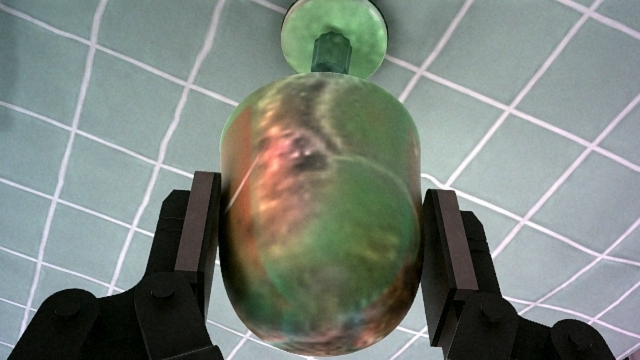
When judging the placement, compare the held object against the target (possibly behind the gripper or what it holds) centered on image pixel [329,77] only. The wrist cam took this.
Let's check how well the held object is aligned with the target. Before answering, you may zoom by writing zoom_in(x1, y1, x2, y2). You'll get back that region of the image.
zoom_in(180, 0, 490, 310)
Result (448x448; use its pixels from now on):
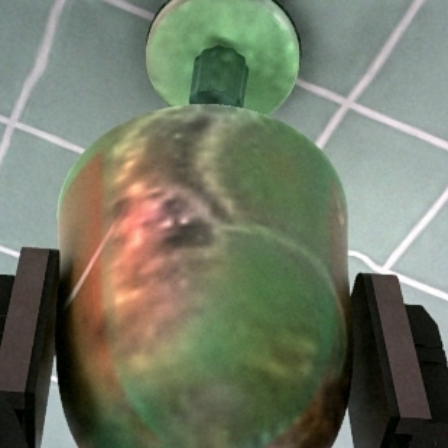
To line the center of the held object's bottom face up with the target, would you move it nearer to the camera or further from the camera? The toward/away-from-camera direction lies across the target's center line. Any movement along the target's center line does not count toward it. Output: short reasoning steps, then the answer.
Leading end at [202, 221], target at [215, 112]
Gap along the axis ≈ 36.1 mm
Pushed straight on, it lands at [215, 124]
Its miss has a component of 12.2 px further from the camera
Scale that way ≈ 3.57 px/mm
Offset = 12.2 / 3.57 = 3.4 mm
Answer: Nearer
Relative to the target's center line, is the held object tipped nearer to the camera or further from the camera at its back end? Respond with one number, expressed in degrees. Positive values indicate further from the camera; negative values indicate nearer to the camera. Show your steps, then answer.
If it were straight, the held object would be seen about 40° from end-on
It's seen about 41° from end-on
Its back end leans 41 - 40 = 1° further from the camera, so its leading end points nearer to the camera
Answer: 1
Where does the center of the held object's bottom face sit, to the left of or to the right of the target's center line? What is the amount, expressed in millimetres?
Right, 0.5 mm
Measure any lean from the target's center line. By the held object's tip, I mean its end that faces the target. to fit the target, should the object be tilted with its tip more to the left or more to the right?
right
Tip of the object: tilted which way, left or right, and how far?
5° to the left
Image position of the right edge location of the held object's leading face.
[344, 231]
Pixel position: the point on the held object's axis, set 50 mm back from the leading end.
[204, 410]
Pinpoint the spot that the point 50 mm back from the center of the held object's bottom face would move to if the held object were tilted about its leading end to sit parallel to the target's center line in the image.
[177, 403]
